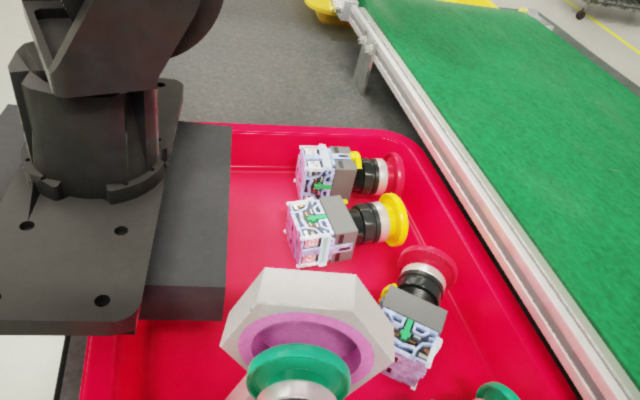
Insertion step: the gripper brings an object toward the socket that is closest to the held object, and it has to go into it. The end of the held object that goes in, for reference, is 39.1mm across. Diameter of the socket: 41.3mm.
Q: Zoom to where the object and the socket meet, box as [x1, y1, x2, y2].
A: [170, 160, 410, 400]
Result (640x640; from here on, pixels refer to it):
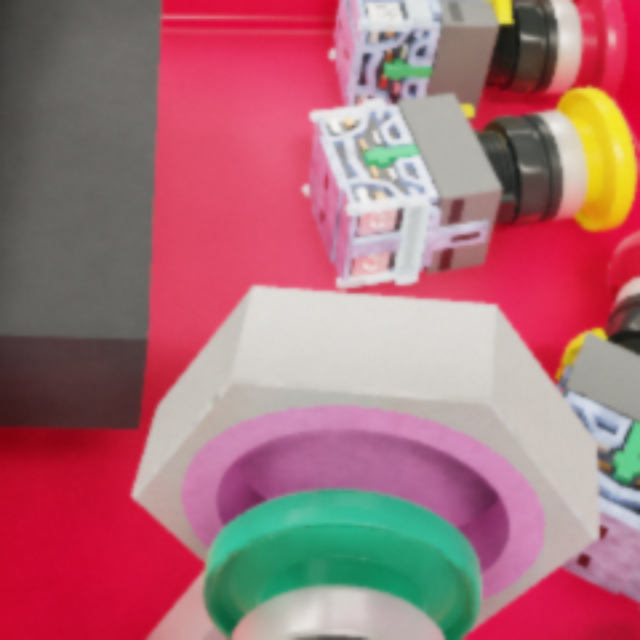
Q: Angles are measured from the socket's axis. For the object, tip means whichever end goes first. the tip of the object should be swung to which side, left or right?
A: right
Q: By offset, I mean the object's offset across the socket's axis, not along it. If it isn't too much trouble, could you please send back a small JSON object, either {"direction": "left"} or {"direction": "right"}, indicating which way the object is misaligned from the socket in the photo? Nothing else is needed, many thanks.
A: {"direction": "left"}
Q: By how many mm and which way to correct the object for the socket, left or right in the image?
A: 1.8 mm right
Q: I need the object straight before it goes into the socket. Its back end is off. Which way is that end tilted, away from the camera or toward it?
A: Toward the camera.
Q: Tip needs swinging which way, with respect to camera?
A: Toward the camera.
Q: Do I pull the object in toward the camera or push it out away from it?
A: Pull it in toward the camera, 8.0 mm.
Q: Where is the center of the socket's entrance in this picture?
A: (362, 519)
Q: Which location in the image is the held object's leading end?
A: (344, 553)
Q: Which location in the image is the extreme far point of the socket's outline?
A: (351, 595)
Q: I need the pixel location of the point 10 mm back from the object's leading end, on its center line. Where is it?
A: (341, 618)
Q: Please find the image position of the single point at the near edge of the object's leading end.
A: (354, 479)
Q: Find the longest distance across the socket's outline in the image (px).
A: 294
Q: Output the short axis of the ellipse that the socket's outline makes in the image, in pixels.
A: 165
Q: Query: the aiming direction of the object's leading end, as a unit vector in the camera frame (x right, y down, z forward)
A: [0.02, -0.62, 0.79]
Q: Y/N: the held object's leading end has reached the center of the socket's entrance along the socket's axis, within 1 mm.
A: yes
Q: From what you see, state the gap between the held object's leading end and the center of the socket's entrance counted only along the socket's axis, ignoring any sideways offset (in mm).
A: 0.8
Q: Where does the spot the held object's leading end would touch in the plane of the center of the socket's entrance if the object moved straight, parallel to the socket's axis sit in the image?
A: (345, 548)
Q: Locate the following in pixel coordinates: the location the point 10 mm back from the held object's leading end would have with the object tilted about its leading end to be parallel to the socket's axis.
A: (335, 619)
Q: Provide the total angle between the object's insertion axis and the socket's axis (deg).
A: 5
